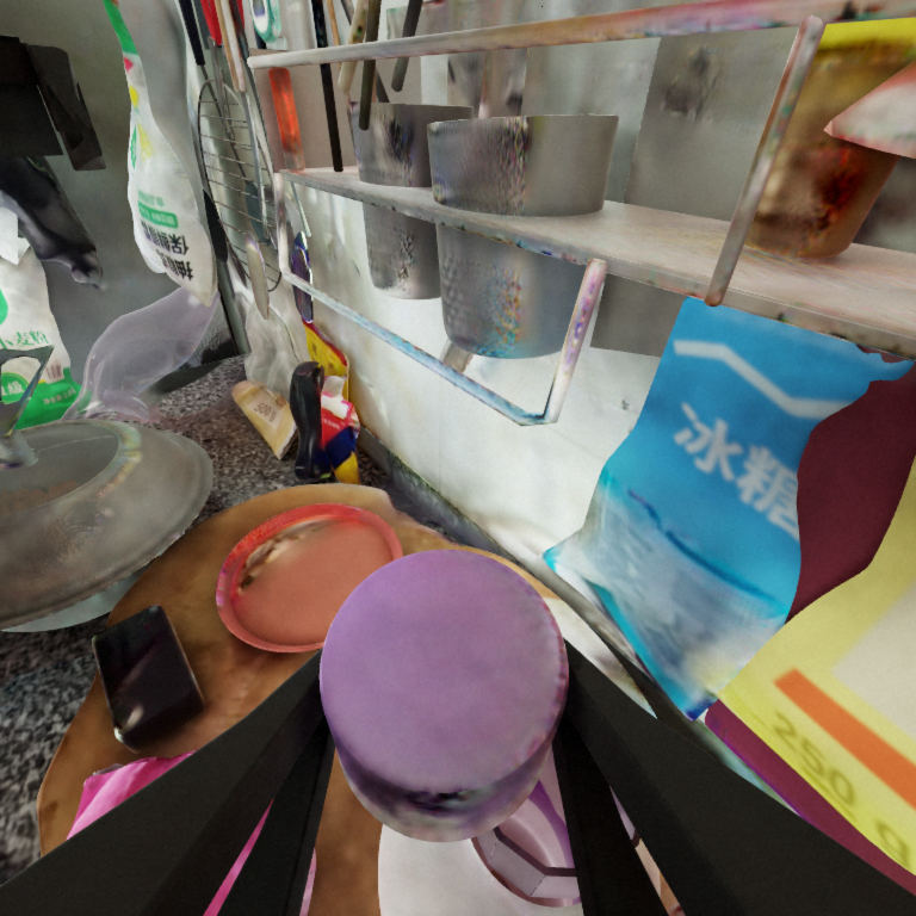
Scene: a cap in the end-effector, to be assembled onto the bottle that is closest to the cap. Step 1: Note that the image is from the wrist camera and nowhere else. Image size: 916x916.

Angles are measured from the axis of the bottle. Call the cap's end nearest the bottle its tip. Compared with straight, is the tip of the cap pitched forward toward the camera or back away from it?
The tip is pitched back away from the camera.
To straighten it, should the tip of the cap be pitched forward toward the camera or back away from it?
The tip should be pitched forward toward the camera.
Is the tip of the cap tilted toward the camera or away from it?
away
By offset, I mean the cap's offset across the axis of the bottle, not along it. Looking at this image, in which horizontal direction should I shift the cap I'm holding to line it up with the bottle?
To the right.
